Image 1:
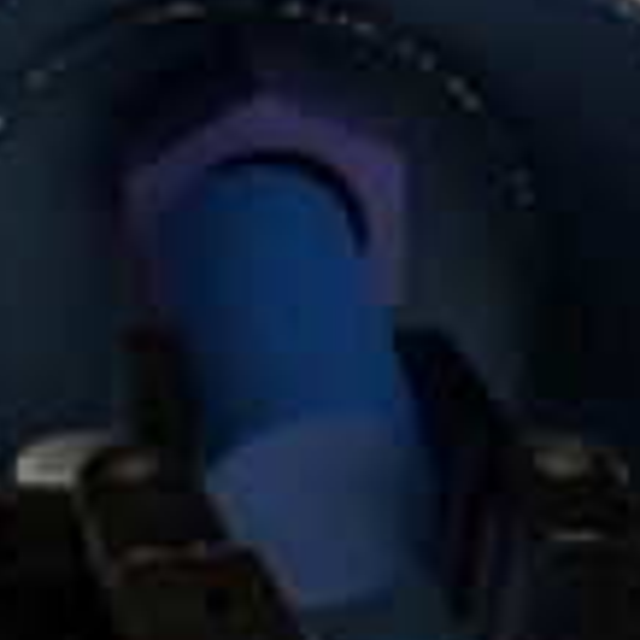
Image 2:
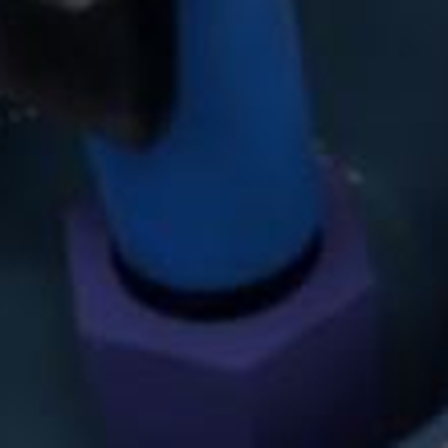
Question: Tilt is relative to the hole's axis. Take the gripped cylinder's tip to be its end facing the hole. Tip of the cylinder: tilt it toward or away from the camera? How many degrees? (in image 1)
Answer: Away, 4°
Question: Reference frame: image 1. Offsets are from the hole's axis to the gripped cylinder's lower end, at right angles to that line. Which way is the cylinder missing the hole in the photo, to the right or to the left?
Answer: It's missing it to the left.
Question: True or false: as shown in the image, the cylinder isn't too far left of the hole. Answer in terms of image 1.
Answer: False
